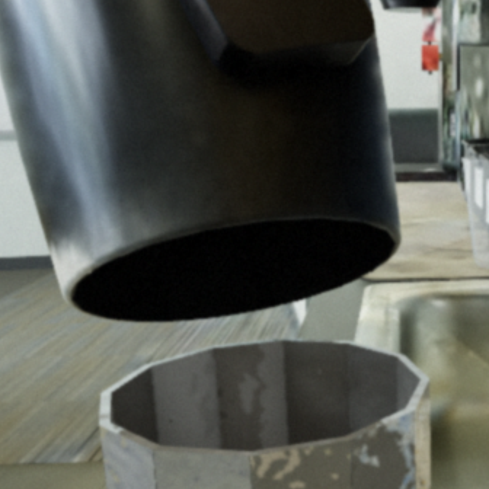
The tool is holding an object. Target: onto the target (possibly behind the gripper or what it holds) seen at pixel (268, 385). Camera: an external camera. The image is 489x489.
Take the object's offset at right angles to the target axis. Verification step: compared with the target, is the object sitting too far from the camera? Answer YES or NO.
YES
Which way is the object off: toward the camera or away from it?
Away from the camera, 4.4 mm.
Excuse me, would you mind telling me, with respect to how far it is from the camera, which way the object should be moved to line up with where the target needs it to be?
Nearer the camera
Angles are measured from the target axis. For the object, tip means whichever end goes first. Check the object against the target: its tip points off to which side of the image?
Right
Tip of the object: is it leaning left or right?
Right.
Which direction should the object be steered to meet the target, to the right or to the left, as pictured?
It should be steered to the right.
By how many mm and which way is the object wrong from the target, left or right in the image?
2.6 mm left
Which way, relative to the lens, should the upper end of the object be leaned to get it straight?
Toward the lens
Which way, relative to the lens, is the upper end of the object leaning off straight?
Away from the lens
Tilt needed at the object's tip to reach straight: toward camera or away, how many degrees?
Away, 28°
